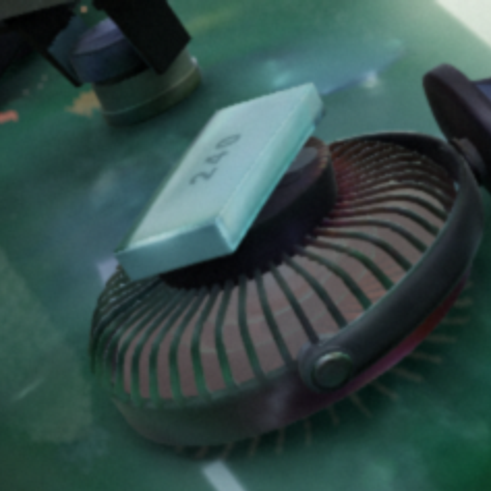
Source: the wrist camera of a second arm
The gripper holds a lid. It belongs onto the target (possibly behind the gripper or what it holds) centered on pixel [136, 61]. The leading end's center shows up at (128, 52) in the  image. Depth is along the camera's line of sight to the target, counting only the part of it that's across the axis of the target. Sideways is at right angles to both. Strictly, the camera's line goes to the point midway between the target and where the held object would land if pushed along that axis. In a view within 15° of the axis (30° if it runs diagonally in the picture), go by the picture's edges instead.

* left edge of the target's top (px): (90, 85)
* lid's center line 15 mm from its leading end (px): (120, 33)
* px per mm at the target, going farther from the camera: 0.4
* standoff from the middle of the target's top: 8.4 mm
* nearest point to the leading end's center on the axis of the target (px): (131, 50)
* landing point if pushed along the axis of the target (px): (133, 63)
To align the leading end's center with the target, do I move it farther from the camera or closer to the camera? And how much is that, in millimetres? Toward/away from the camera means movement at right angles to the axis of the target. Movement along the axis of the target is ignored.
Can't tell exactly from this view: somewhere between 11.0 mm closer and 9.0 mm farther. I'd look again from closer, or from another side.
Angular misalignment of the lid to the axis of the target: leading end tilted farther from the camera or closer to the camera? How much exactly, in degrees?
farther, 2 deg
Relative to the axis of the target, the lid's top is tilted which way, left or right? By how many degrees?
0 deg
